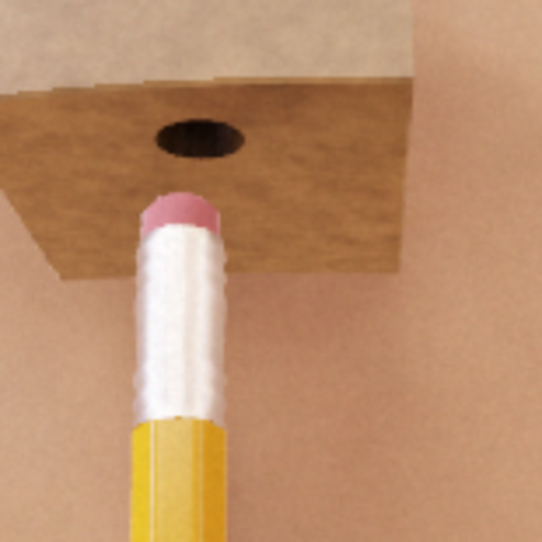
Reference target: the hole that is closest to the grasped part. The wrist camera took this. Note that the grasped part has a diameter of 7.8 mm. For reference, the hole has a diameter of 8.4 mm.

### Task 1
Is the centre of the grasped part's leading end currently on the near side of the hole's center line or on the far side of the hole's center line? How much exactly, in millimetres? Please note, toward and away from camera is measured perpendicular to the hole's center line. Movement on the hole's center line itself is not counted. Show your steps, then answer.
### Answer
Leading end at (181, 206), hole at (199, 139)
Gap along the axis ≈ 9.8 mm
Pushed straight in, it lands at (183, 113)
Its miss has a component of 26.2 px to the near side
Scale that way ≈ 4.88 px/mm
Offset = 26.2 / 4.88 = 5.4 mm
=> near side, 5.4 mm
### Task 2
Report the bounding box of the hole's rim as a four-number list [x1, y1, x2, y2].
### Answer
[154, 119, 244, 159]
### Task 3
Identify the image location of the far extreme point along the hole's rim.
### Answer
(199, 159)
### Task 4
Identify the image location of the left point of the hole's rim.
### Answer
(154, 139)
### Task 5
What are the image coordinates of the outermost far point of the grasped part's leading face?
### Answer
(181, 223)
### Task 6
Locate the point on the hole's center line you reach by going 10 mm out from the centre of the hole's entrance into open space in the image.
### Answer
(198, 232)
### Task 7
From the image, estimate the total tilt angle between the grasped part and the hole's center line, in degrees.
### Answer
5°
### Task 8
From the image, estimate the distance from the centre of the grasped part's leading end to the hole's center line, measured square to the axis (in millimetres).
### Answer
5.6 mm
